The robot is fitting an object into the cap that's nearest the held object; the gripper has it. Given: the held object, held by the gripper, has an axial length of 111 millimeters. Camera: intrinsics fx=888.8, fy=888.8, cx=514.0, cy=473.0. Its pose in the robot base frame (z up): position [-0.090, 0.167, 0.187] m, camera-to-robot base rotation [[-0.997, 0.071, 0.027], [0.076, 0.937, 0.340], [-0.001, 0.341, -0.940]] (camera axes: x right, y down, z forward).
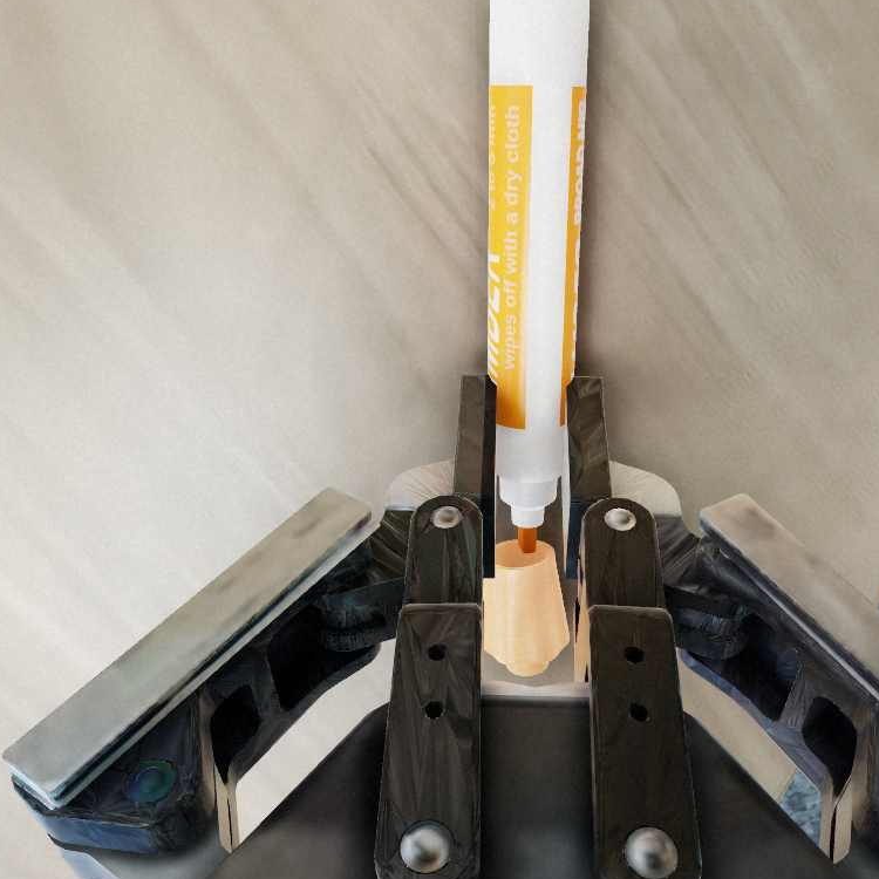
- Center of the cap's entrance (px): [518, 553]

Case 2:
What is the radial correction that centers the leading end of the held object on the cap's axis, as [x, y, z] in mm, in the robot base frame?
[1.8, 0.0, 0.5]

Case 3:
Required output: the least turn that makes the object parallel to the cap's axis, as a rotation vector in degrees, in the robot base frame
[3, 0, 5]
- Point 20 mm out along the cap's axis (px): [511, 468]

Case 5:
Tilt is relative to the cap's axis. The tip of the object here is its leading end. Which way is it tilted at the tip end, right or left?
left

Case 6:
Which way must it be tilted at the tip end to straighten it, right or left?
right
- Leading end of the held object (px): [526, 549]
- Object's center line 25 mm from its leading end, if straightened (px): [518, 441]
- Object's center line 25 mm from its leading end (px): [529, 443]

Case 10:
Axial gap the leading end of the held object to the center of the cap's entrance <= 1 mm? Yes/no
Yes

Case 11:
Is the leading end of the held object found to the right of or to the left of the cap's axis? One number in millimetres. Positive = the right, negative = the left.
2

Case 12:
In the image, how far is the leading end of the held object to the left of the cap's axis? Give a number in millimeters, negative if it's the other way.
-2

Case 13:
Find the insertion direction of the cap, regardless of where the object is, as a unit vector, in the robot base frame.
[0.00, 1.00, 0.00]

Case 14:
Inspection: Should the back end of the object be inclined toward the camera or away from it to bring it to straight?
The back end should be inclined 3° away from the camera.

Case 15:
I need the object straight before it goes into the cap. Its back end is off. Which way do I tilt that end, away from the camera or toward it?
Away from the camera.

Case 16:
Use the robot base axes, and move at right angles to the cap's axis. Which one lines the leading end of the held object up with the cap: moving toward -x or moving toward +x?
+x
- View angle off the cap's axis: 65°
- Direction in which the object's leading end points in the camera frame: [-0.01, 0.92, 0.39]
